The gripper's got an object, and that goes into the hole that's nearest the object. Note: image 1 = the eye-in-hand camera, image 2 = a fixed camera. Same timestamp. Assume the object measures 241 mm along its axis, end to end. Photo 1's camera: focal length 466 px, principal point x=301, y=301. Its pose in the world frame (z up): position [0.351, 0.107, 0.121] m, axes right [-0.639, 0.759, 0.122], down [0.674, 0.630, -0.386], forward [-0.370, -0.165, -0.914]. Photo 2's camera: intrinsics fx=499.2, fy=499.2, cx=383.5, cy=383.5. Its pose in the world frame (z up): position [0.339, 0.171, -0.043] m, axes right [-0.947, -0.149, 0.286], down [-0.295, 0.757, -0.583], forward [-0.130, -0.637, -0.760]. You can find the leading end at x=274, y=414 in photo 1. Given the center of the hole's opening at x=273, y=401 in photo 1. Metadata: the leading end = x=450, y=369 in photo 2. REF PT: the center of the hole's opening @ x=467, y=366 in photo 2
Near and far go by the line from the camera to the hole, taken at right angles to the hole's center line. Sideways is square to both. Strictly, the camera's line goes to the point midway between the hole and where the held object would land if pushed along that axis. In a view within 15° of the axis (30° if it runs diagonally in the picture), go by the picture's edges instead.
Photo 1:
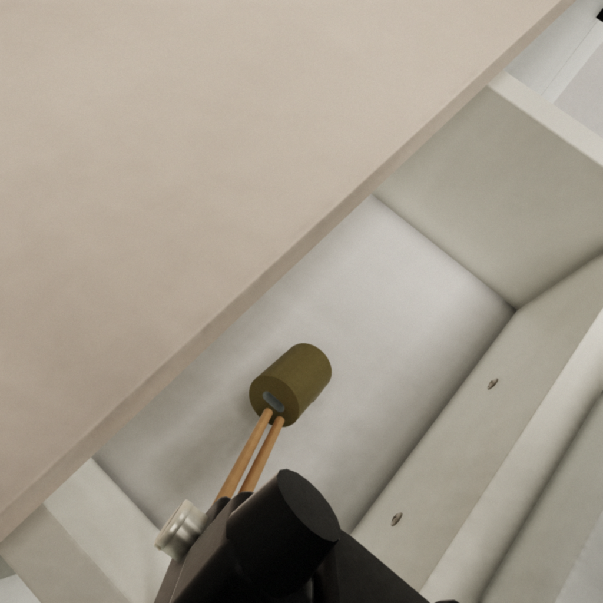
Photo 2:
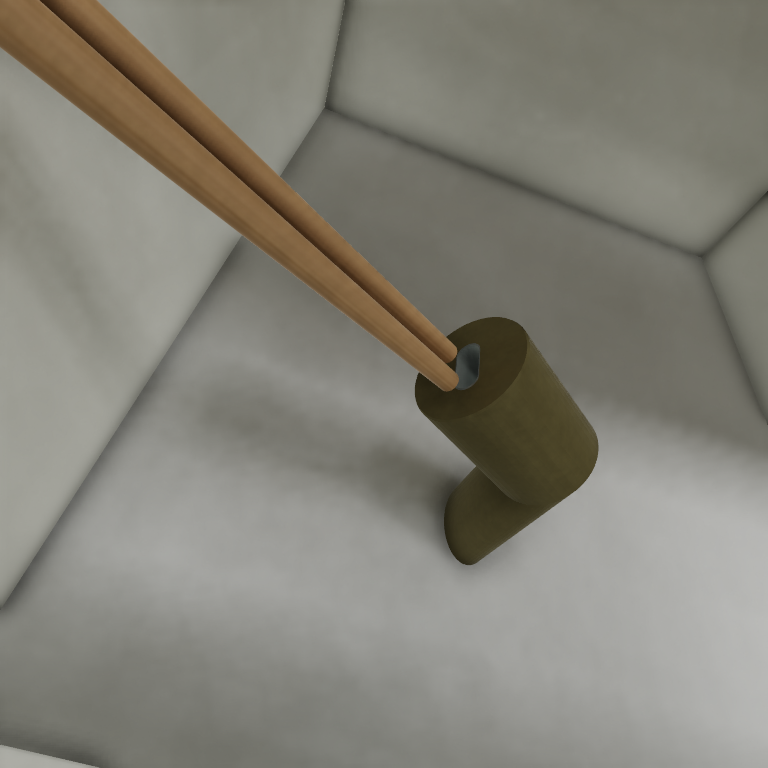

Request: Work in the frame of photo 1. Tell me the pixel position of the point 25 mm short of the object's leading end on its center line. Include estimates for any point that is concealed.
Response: x=258, y=448
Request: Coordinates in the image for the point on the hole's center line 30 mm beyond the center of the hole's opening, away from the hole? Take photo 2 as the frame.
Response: x=392, y=277
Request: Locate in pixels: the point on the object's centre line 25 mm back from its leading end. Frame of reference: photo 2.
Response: x=384, y=312
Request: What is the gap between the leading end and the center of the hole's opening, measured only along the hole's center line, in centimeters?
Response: 0.5
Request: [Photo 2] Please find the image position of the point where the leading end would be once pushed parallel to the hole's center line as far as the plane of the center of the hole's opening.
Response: x=463, y=383
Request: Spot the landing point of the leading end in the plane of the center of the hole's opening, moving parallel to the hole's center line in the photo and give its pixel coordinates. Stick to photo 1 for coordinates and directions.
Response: x=280, y=409
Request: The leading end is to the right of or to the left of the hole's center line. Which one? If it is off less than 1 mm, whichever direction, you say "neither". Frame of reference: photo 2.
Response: Left
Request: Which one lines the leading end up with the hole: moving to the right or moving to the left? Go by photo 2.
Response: Right
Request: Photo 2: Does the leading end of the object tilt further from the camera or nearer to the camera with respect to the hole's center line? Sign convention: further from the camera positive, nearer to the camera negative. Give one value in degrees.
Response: 11
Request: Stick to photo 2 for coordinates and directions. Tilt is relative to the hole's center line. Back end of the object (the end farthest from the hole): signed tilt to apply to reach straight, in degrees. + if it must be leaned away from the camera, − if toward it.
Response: 11°
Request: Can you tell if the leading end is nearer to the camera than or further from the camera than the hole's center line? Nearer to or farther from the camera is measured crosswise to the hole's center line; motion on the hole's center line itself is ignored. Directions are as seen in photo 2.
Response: Nearer
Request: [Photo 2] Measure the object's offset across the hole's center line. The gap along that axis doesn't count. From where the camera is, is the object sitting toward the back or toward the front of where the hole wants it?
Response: front
